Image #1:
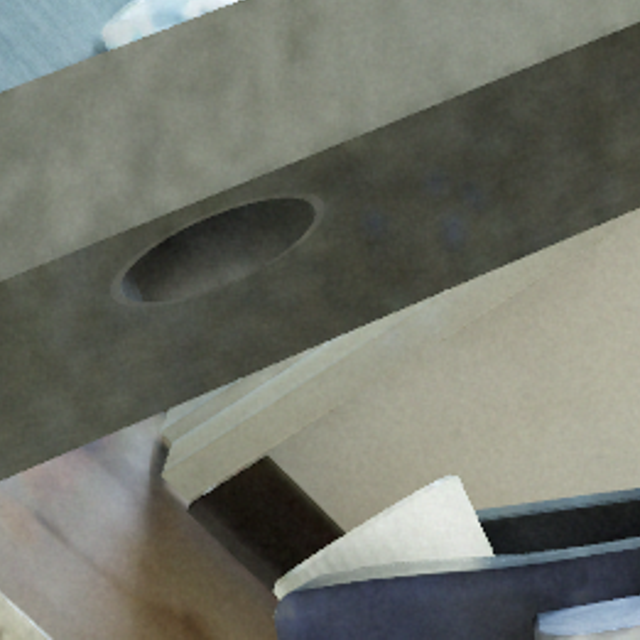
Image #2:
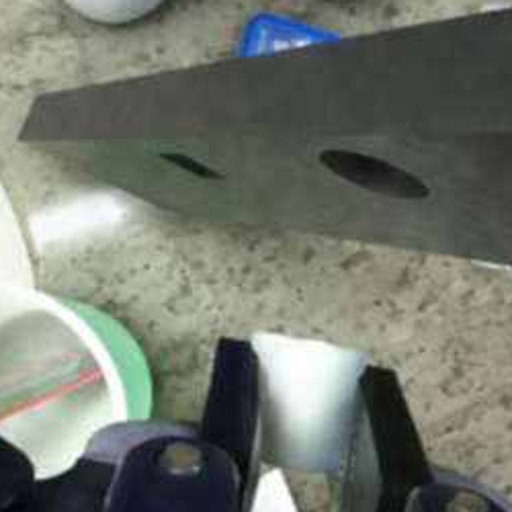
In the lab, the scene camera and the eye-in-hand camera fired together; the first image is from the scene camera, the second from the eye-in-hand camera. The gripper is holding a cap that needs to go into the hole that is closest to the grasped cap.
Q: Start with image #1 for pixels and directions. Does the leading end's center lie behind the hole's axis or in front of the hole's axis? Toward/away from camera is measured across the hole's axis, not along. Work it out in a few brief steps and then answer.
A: Image #1: leading end at [363, 528], hole at [219, 251]
Image #2: leading end at [310, 342], hole at [373, 175]
Let g be the gap along the axis, d the offset away from image #1's camera, and s the offset to the right in image #1
s ≈ 2.1 mm
In image #1 it looks 27.7 mm out along the axis: 0.94 g + 0.33 d = 27.7
In image #2 it looks 0.0 mm across the axis (right is positive): 0.8 d + 0.6 s = 0.0
Solving: g = 30.0 mm, d = -1.6 mm
So: In front
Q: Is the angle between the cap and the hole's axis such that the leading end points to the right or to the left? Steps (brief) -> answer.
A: Leading end at [363, 528]
10 mm back along its center line: [421, 628]
If it were straight, that would be at [409, 633]
The difference has a component of 13.7 px to the right
At about 11.52 px/mm, that's 13.7 / 11.52 = 1.2 mm
Its tail end leans asin(1.2 / 10) = 7° that way, so its leading end points to the left
So: Left
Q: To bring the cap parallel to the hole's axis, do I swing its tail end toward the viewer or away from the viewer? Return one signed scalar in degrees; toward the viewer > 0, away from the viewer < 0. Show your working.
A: If it were straight, the cap would be seen about 80° from end-on
It's seen about 88° from end-on
Its tail end leans 88 - 80 = 8° away from the viewer, so its leading end points toward the viewer
So: 8
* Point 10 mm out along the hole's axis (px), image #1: [259, 344]
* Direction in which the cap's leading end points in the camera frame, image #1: [-0.52, -0.83, 0.22]
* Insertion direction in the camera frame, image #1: [-0.42, -0.83, 0.37]
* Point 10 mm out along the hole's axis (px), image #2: [352, 230]
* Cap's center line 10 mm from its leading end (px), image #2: [299, 403]
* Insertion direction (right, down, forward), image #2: [0.35, -0.93, 0.09]
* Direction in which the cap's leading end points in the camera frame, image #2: [0.18, -0.98, 0.11]
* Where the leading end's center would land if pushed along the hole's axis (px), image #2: [375, 171]
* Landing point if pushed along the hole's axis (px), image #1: [237, 237]
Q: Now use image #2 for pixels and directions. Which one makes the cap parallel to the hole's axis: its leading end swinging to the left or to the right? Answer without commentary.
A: Right
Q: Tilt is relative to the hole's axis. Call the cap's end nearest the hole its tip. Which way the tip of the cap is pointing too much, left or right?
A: It points too much to the left.
